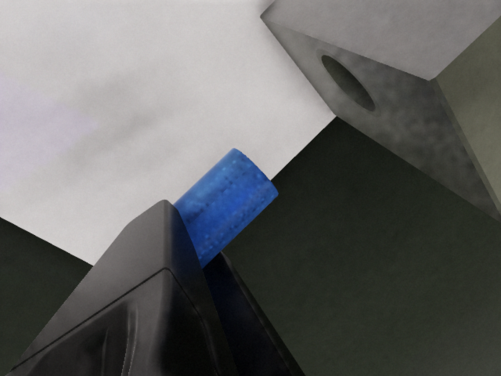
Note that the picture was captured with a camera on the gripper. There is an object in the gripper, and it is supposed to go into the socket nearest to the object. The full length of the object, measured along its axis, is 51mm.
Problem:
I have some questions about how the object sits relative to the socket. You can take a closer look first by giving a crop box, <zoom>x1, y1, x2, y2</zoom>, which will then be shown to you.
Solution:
<zoom>160, 0, 430, 270</zoom>
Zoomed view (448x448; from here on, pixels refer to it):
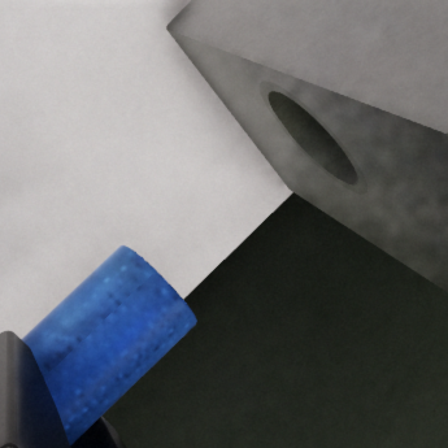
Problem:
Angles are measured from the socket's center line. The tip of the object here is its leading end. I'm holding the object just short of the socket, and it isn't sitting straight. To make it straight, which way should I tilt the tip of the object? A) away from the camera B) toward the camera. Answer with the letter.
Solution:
B
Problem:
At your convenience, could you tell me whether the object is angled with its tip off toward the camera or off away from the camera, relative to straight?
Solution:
Away
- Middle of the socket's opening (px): [312, 139]
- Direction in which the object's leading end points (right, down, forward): [0.72, -0.69, 0.09]
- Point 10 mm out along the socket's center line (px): [256, 193]
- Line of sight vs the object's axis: 83°
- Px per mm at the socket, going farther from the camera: 1.8
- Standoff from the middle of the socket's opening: 27.1 mm
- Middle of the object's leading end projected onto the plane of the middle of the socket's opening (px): [311, 137]
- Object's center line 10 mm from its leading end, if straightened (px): [109, 331]
